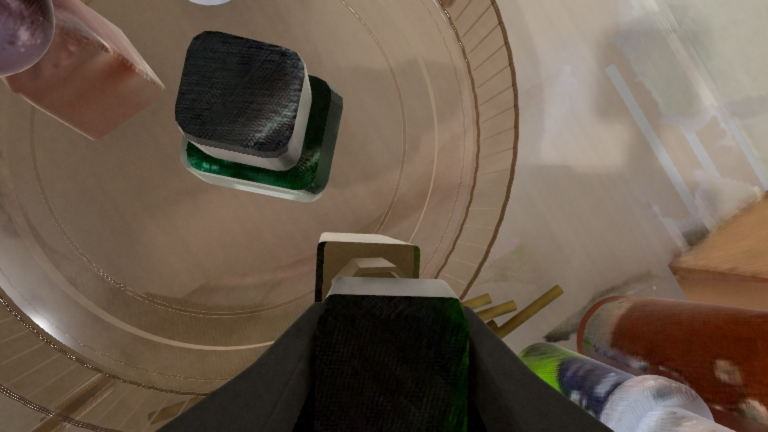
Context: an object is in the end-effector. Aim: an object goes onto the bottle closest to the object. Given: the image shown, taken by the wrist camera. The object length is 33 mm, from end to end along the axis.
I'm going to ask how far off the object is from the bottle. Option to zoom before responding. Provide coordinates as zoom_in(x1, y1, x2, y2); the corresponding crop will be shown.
zoom_in(240, 172, 500, 432)
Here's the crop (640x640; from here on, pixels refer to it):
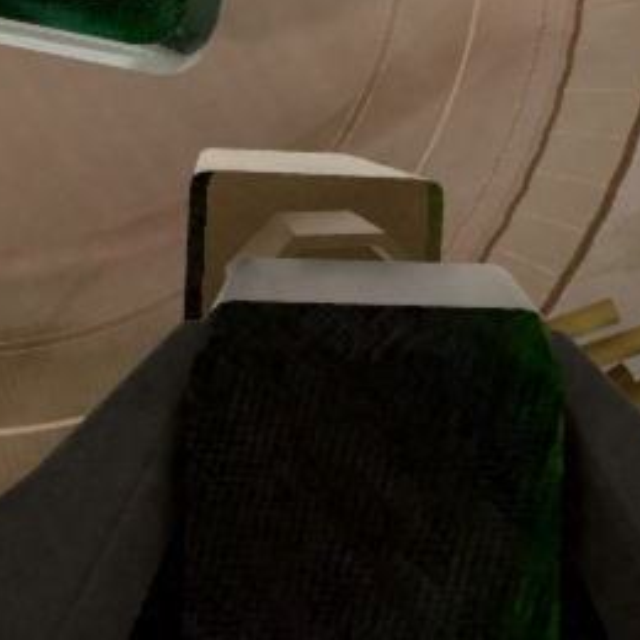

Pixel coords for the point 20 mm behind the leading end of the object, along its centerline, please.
(370, 478)

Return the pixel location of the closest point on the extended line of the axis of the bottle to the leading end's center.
(347, 350)

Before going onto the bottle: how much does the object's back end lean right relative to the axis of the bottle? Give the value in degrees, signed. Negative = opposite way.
-7

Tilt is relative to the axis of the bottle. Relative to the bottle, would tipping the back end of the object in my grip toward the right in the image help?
Yes

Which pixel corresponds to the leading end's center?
(367, 420)

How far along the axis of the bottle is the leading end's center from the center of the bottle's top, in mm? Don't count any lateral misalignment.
Hard to tell when looking along the axis: roughly 0 to 6 mm. A look from the side would settle it.

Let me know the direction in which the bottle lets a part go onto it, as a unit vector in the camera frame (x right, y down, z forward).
[-0.13, 0.01, 0.99]

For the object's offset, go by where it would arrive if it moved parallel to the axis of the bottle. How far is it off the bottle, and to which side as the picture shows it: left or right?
1.9 mm to the right

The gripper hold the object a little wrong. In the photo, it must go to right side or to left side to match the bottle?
Left side

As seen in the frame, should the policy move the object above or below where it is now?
Above

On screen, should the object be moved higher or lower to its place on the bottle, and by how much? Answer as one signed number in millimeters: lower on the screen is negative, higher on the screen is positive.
+6.9 mm

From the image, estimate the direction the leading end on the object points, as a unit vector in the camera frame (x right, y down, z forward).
[0.00, 0.01, 1.00]

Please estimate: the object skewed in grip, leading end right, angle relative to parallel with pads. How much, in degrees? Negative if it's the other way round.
0

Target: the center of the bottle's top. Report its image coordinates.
(343, 343)

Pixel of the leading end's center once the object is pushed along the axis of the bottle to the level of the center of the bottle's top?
(362, 411)
